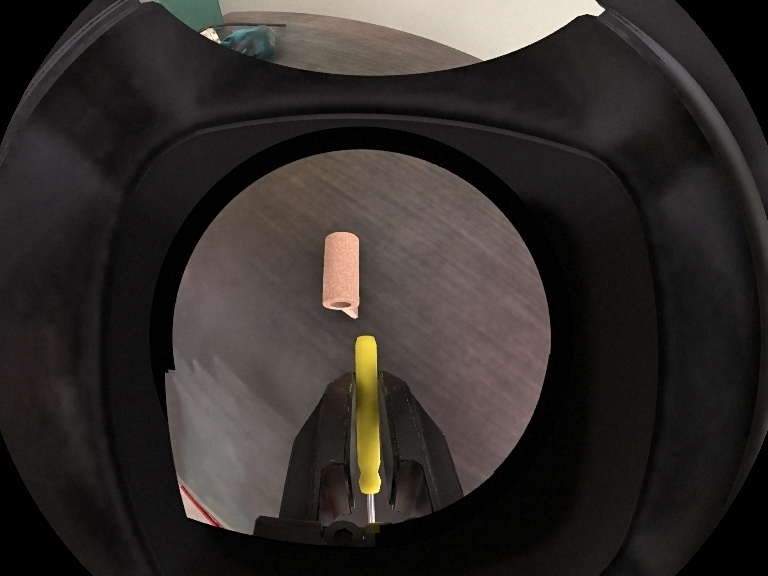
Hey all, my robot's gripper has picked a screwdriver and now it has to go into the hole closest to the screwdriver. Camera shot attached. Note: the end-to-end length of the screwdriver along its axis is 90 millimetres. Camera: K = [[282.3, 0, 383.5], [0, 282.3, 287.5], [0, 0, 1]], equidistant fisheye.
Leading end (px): (365, 337)
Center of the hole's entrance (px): (340, 304)
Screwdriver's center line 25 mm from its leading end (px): (367, 399)
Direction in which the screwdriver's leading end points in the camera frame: [-0.03, -0.91, 0.41]
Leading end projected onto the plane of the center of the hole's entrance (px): (364, 298)
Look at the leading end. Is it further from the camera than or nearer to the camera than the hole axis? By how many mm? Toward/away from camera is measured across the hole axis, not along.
9.6 mm nearer
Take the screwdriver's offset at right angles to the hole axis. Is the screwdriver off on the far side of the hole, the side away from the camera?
No
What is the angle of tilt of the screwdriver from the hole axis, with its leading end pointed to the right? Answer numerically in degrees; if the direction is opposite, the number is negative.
+0.8
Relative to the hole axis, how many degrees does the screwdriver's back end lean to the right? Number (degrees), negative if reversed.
-0.8
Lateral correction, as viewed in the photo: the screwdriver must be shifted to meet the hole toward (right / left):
Left
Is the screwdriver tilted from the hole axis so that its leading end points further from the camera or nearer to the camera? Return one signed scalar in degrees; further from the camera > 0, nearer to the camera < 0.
+4.7
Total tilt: 4.7°
